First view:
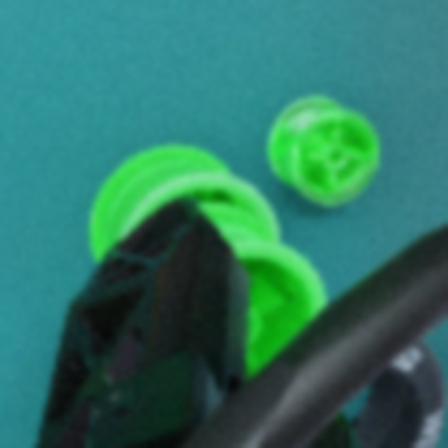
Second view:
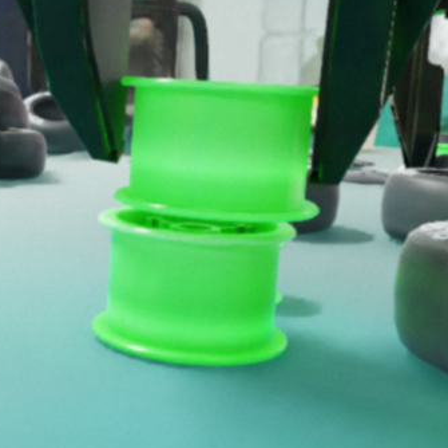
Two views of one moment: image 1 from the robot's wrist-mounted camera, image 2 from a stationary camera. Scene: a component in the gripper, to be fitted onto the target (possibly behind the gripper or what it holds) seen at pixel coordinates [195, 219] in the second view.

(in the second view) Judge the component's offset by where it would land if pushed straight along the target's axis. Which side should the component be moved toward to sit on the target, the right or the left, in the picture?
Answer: left

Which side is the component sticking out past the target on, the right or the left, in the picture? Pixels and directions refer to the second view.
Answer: right

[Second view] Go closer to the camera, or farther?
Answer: Farther.

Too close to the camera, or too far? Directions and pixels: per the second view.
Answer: Too close.

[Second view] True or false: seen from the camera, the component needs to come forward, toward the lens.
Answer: False
